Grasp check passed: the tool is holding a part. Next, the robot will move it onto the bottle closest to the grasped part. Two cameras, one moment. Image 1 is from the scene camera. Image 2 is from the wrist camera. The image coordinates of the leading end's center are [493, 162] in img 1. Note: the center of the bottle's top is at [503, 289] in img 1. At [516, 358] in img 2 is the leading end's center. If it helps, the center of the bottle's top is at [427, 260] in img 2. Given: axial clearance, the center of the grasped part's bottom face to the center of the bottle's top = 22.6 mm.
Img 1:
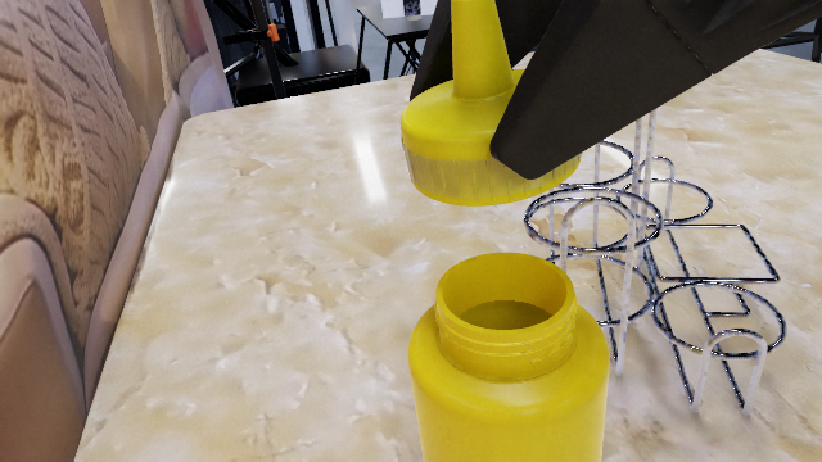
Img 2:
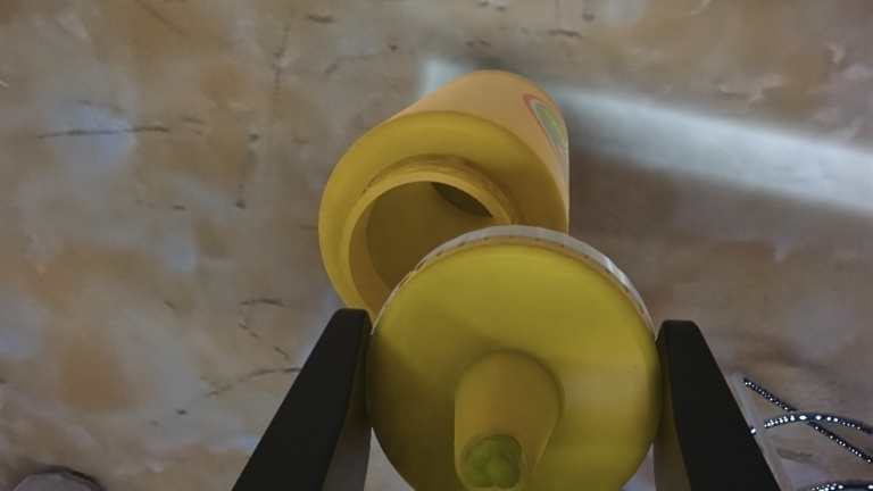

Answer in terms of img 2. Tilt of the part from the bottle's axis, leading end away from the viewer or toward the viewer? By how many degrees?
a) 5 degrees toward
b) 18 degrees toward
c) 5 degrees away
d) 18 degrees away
c

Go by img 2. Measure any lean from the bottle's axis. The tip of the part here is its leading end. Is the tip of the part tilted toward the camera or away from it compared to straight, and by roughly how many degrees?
Away from the camera, 5°

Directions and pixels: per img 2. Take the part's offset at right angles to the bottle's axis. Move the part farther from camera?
No

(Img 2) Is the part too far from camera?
Yes

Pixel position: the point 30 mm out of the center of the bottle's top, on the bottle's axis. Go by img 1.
[498, 164]

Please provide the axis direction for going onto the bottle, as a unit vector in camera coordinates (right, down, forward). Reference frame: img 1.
[0.11, 0.86, 0.50]

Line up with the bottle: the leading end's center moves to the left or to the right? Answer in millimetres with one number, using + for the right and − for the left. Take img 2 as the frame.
-18

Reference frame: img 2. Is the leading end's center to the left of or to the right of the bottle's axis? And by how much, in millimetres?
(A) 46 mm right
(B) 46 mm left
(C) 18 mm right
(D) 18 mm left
C

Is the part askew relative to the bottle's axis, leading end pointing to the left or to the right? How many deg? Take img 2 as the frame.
2 degrees right

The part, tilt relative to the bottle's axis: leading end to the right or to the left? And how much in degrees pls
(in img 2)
2 degrees right

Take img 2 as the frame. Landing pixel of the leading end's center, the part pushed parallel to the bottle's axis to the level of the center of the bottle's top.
[524, 306]

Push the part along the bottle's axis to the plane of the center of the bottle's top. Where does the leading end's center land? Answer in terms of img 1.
[497, 245]

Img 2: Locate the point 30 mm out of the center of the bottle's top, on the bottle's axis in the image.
[392, 322]

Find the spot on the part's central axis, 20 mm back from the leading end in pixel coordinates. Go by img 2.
[506, 407]

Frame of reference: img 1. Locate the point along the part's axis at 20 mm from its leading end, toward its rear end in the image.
[482, 76]

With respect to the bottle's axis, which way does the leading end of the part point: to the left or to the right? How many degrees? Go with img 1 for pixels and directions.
5 degrees right

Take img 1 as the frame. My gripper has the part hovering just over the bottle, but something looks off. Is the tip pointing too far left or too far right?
Too far right.
